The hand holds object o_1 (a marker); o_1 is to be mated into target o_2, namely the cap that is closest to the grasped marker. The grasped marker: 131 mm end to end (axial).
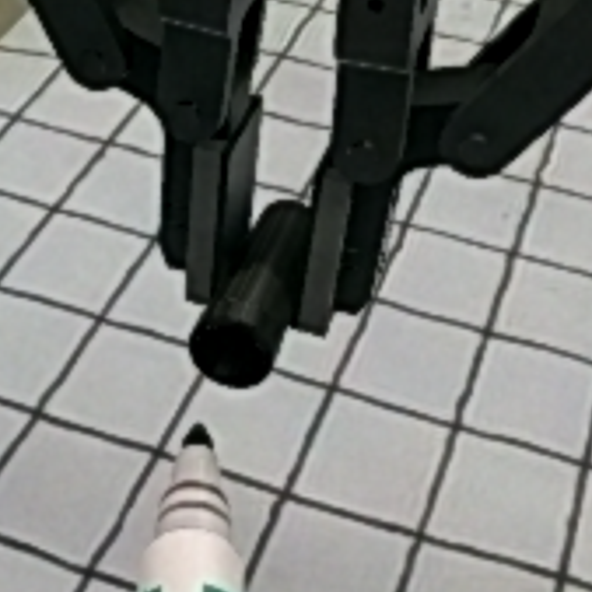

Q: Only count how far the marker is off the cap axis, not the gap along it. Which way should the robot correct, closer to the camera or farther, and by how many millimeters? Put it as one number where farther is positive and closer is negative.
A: -2.1 mm
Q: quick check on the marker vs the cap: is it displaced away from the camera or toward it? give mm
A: away from the camera, 2.1 mm
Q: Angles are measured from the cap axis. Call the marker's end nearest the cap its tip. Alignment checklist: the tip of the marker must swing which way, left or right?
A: right
